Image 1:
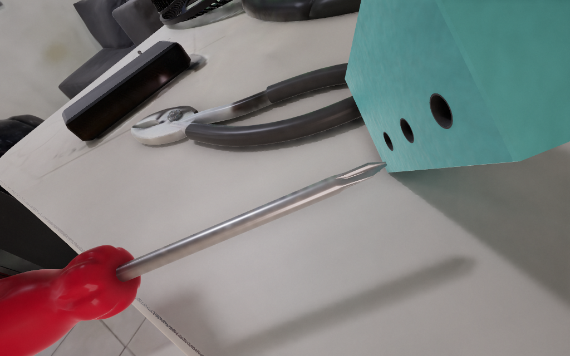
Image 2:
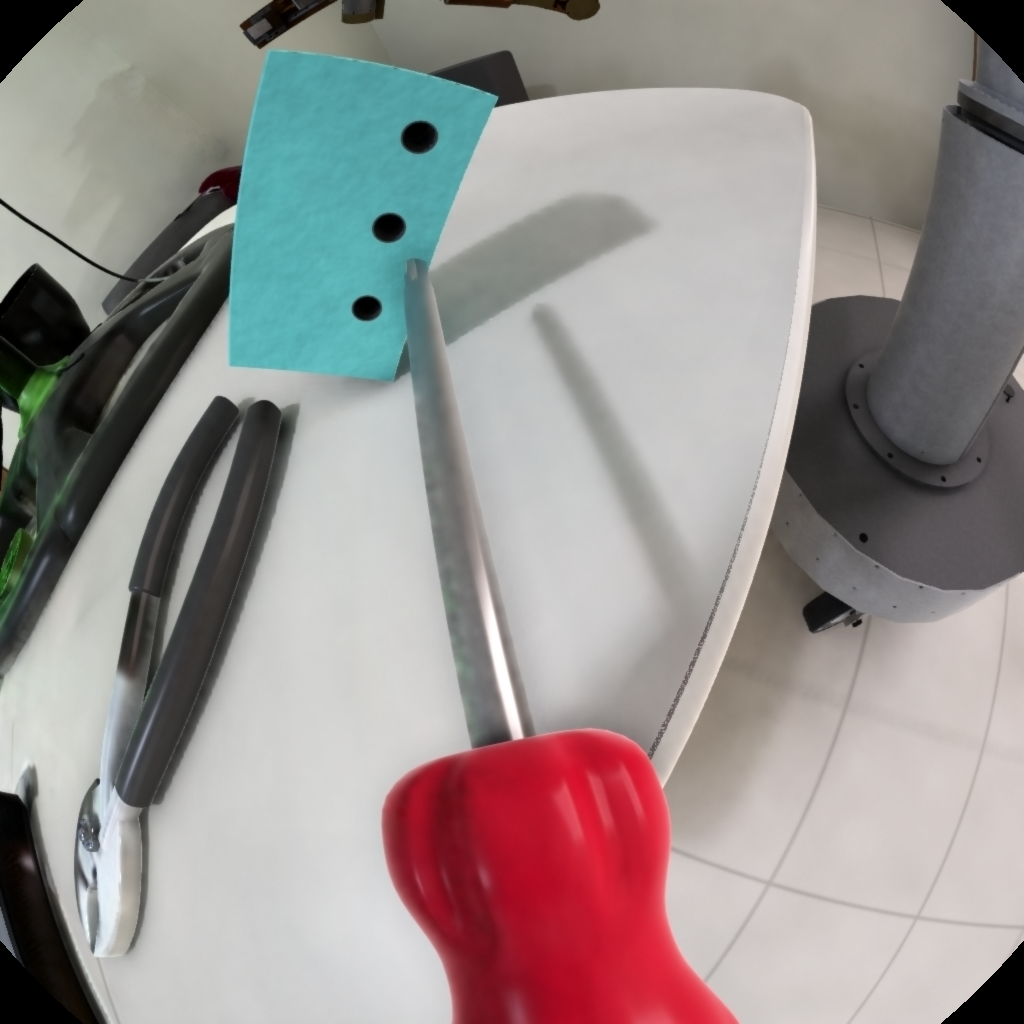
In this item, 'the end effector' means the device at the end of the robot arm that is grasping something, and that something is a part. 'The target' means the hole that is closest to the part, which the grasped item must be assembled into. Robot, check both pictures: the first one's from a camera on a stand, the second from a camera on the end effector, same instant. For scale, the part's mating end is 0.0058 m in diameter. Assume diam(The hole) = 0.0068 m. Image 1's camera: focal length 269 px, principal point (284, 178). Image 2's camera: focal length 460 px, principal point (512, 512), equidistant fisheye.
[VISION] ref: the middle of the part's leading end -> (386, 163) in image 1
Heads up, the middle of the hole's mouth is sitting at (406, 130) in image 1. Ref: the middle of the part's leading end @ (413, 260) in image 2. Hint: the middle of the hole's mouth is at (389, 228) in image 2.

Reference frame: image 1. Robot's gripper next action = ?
Move the part 6.4 mm up in the image and 3.5 mm closer to the camera. Then guide it straight in.
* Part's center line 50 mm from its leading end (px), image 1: (235, 226)
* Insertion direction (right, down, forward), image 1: [0.91, -0.40, -0.13]
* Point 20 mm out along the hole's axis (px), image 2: (390, 263)
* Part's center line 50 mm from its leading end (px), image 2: (436, 410)
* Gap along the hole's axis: 8.0 mm
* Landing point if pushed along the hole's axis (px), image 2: (411, 246)
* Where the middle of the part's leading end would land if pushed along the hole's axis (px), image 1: (412, 152)
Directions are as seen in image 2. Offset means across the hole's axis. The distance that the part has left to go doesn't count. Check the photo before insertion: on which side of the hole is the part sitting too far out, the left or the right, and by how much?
The right, 4.8 mm
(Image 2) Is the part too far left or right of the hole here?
right
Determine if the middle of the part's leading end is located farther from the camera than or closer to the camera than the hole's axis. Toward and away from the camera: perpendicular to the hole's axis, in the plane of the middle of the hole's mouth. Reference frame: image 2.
Farther
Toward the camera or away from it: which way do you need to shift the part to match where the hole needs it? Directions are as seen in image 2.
Toward
